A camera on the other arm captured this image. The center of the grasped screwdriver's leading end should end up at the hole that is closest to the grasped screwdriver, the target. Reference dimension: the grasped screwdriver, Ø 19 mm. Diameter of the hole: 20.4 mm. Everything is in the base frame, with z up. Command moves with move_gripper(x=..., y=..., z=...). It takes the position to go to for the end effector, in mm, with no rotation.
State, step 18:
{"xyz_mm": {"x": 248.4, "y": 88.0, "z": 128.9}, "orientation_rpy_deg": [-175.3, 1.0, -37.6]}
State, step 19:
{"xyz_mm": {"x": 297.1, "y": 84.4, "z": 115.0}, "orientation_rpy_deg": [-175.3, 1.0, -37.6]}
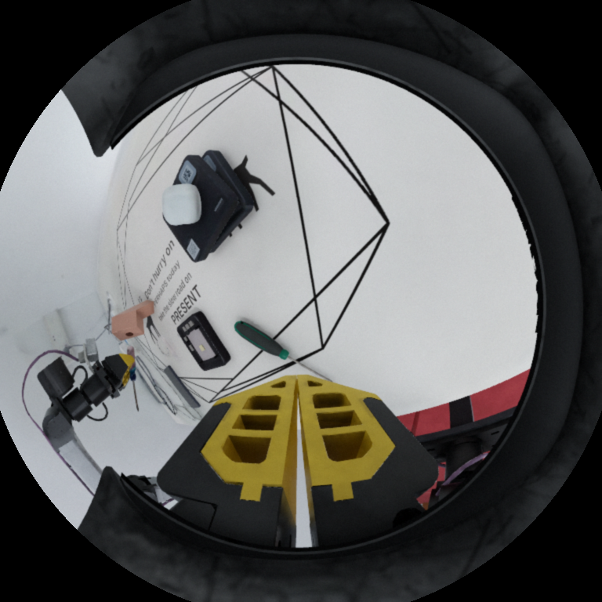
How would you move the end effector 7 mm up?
move_gripper(x=297.1, y=84.4, z=122.0)
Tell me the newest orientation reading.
[-175.3, 1.0, -37.6]
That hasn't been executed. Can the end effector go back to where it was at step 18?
move_gripper(x=248.4, y=88.0, z=128.9)
